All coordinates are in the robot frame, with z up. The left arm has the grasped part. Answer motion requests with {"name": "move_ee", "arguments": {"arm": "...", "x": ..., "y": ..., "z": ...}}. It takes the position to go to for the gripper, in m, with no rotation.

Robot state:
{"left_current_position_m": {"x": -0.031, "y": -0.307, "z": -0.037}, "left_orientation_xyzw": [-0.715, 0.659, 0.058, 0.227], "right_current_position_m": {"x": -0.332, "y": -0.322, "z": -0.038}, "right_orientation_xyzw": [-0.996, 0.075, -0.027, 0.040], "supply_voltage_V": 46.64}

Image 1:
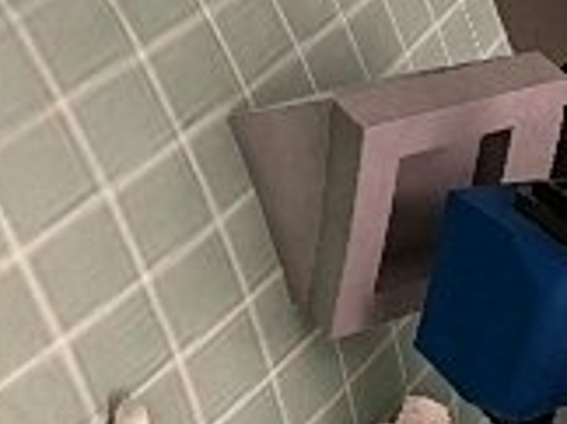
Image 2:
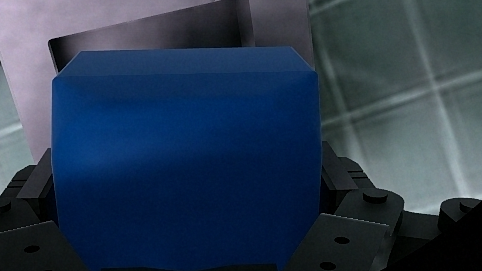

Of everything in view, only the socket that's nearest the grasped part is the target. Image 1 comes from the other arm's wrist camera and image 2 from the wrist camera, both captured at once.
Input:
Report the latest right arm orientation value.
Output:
[-0.996, 0.075, -0.027, 0.040]
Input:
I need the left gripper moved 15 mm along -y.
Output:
{"name": "move_ee", "arguments": {"arm": "left", "x": -0.031, "y": -0.322, "z": -0.037}}
